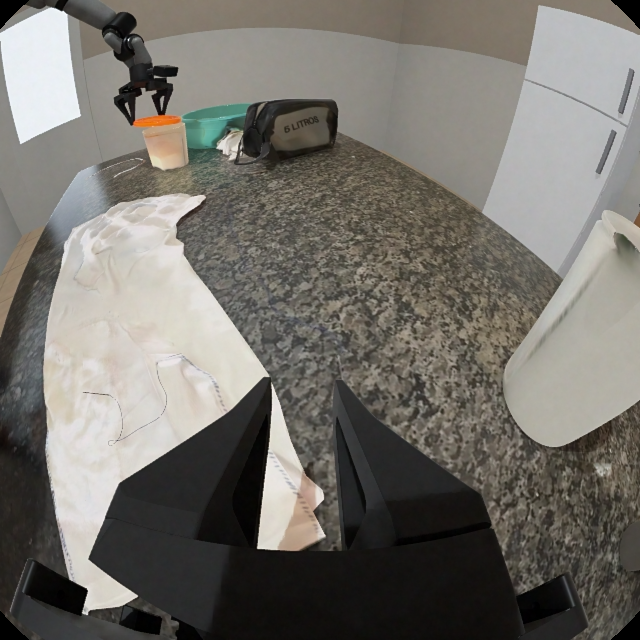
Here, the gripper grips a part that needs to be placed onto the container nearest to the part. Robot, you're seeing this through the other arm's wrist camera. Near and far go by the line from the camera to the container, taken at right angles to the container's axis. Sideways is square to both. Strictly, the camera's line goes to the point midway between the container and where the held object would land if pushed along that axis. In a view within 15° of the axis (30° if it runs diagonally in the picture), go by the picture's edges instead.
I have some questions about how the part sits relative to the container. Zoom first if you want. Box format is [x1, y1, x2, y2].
[100, 70, 210, 180]
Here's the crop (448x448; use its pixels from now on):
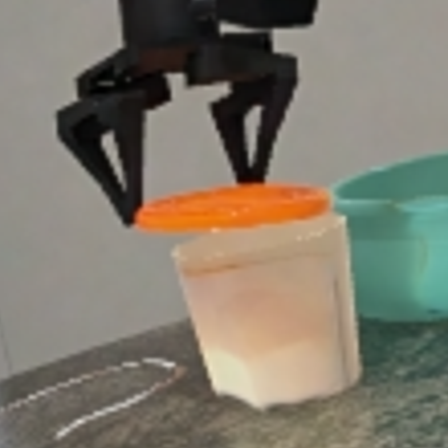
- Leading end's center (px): (231, 215)
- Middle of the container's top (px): (257, 233)
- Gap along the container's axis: 16 mm
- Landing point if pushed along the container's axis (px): (236, 240)

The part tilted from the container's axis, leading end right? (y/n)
No

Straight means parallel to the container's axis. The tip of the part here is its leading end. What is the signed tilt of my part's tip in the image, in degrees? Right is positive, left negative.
-8°

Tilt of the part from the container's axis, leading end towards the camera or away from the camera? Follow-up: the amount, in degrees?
Towards, 1°
